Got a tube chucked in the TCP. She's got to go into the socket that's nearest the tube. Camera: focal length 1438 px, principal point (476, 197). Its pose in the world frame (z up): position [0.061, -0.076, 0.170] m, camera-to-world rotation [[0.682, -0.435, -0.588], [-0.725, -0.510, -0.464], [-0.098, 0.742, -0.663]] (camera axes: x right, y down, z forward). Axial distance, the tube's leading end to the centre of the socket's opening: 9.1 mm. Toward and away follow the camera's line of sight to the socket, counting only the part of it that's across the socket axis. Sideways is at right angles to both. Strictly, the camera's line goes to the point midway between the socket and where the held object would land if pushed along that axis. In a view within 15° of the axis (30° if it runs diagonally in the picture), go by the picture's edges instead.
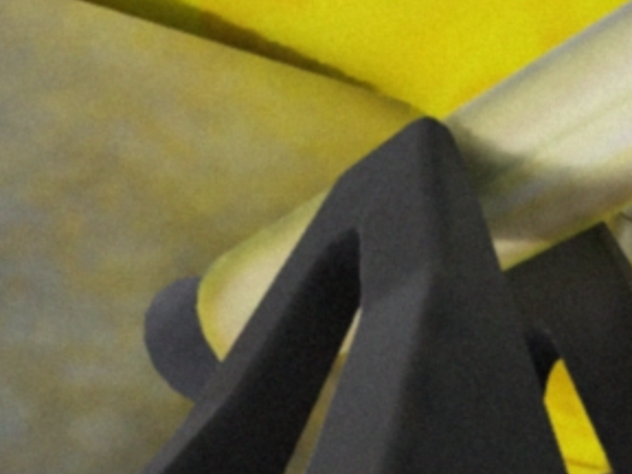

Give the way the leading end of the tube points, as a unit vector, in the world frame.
[-1.00, 0.01, -0.06]
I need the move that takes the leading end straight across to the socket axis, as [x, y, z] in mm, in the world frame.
[-0.3, 1.3, -1.0]
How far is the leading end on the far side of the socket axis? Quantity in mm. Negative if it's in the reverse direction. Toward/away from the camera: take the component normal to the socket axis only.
-0.4
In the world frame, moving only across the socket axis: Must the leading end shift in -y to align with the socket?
No
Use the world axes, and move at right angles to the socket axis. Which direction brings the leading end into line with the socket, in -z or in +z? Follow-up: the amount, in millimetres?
-z, 1.0 mm
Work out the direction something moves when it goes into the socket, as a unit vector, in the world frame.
[-0.98, -0.20, 0.00]
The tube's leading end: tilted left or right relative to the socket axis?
Left
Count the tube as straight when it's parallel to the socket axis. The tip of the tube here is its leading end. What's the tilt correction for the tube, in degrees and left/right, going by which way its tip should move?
12.6° right
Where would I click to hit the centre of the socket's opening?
(215, 341)
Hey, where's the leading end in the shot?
(253, 318)
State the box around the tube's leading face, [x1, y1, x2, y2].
[194, 253, 309, 385]
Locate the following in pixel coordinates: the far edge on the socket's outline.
(255, 296)
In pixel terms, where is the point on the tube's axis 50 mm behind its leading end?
(542, 154)
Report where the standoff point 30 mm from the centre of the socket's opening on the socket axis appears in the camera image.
(322, 219)
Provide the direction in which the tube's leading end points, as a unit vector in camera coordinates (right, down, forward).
[-0.68, 0.38, 0.62]
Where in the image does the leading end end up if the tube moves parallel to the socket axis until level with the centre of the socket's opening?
(223, 351)
